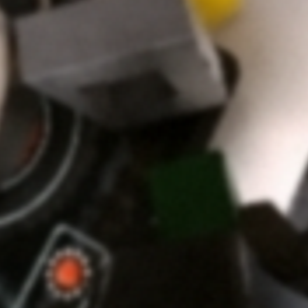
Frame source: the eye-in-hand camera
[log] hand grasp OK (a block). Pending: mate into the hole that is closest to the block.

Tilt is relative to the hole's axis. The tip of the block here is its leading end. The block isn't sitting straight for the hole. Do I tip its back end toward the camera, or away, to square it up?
Away
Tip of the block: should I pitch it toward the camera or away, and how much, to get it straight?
Toward, 5°
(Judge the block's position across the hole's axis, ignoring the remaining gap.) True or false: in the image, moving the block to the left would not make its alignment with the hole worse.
True
